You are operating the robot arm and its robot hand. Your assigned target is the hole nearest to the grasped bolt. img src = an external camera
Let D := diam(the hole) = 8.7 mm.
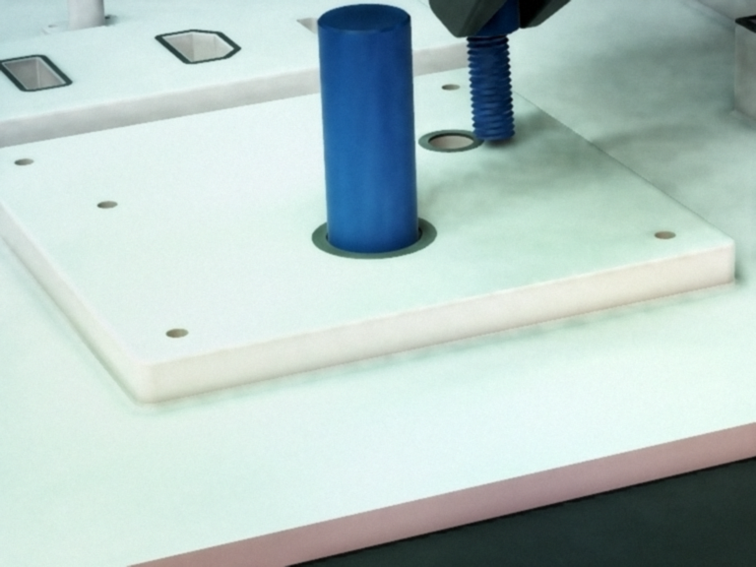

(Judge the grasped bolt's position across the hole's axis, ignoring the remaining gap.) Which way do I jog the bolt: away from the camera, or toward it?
away
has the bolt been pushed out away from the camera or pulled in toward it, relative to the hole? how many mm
pulled in toward the camera, 2.1 mm
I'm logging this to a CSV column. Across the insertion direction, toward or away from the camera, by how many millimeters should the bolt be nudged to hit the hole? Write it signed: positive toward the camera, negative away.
-2.1
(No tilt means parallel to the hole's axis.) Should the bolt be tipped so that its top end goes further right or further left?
right
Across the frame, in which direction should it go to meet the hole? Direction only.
left
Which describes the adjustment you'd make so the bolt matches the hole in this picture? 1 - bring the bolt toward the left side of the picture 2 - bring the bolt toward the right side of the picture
1
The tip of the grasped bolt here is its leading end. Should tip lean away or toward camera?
away
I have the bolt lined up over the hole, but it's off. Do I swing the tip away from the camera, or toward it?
Away from the camera.
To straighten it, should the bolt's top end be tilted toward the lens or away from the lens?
Toward the lens, 7 degrees.
